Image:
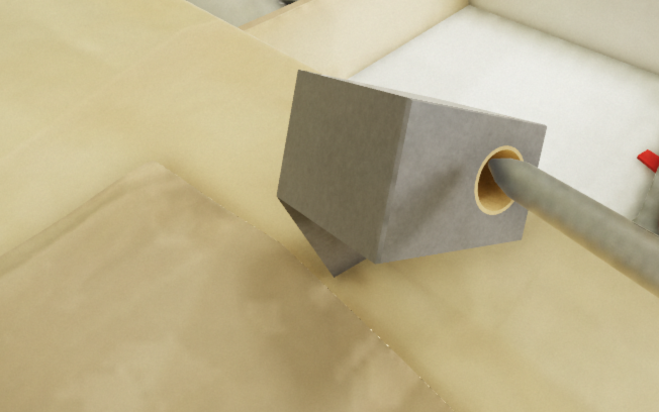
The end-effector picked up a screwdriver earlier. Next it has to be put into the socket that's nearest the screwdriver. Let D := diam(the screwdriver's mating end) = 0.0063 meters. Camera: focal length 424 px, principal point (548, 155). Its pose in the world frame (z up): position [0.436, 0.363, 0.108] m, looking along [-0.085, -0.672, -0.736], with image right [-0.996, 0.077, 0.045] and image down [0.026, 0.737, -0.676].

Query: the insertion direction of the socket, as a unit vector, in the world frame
[0.73, -0.62, -0.30]

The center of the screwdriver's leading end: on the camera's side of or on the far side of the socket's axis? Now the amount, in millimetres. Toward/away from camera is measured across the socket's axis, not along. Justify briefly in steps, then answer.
Leading end at (491, 163), socket at (501, 180)
Gap along the axis ≈ 4.7 mm
Pushed straight in, it lands at (472, 156)
Its miss has a component of 35.4 px towards the camera
Scale that way ≈ 3.72 px/mm
Offset = 35.4 / 3.72 = 9.5 mm
=> camera's side, 9.5 mm

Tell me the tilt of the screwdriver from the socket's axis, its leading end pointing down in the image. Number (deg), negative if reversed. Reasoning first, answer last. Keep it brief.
Leading end at (491, 163)
20 mm back along its center line: (577, 215)
If it were straight, that would be at (592, 197)
The difference has a component of 21.5 px down in the image
At about 7.24 px/mm, that's 21.5 / 7.24 = 3.0 mm
Its rear end leans asin(3.0 / 20) = 9° that way, so its leading end points up in the image
=> -9

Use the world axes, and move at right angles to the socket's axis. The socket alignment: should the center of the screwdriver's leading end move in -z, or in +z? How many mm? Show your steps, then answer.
Move down in the image ≈ 2.4 mm, along [0.36, 0.72, -0.59]
Move away from the camera ≈ 9.5 mm, along [-0.58, -0.32, -0.75]
z: 2.4 × -0.59 + 9.5 × -0.75 = -8.5 mm
=> -z, 8.5 mm

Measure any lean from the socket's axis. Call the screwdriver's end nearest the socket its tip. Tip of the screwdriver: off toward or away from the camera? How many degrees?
Away, 5°

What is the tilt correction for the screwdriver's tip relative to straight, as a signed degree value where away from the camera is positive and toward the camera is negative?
-5°

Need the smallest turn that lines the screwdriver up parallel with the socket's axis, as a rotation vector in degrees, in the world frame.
[3, -1, 9]

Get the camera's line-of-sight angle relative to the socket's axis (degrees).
50°

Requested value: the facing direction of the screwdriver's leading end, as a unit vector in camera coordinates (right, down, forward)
[-0.68, -0.35, 0.65]

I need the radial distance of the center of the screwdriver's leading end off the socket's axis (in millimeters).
9.8 mm
